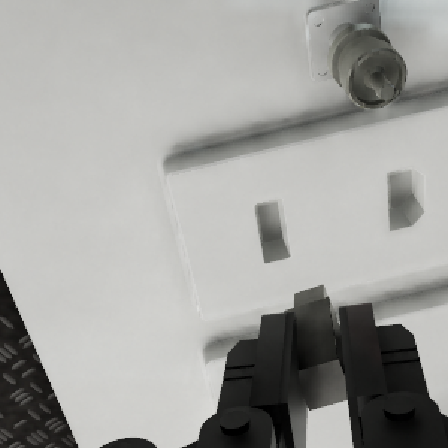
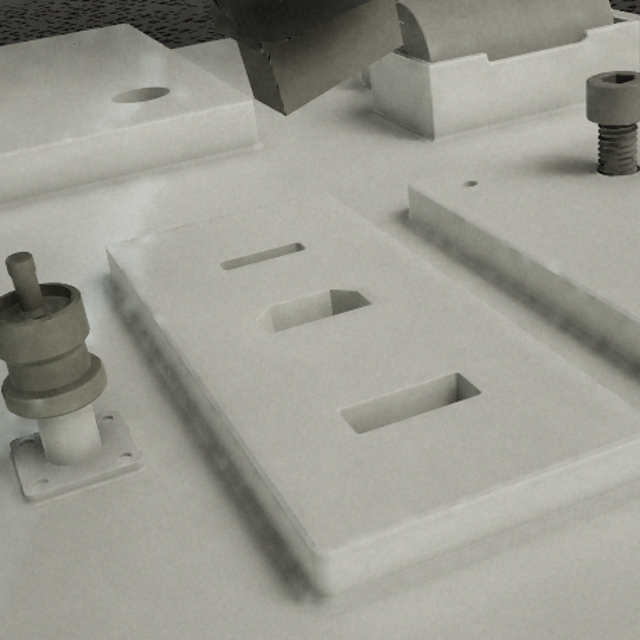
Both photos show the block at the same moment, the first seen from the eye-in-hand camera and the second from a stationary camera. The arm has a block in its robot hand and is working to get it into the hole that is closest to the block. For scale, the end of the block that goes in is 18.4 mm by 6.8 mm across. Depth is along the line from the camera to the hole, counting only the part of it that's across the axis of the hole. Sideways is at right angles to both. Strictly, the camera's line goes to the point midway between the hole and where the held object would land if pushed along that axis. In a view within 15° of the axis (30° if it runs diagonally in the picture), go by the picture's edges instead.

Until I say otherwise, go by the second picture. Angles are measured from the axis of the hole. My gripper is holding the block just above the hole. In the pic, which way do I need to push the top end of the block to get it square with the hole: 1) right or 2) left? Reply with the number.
1
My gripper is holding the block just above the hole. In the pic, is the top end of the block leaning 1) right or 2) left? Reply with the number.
2
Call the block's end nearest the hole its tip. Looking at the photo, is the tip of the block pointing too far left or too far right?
It's pointing too far right.
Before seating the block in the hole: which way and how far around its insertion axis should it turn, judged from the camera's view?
clockwise 12°
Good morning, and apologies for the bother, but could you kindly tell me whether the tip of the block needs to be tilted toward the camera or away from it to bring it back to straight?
Toward
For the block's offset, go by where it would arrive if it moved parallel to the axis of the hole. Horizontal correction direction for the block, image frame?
right
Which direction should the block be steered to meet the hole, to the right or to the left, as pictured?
It should be steered to the right.
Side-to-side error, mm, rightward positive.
-5.9 mm
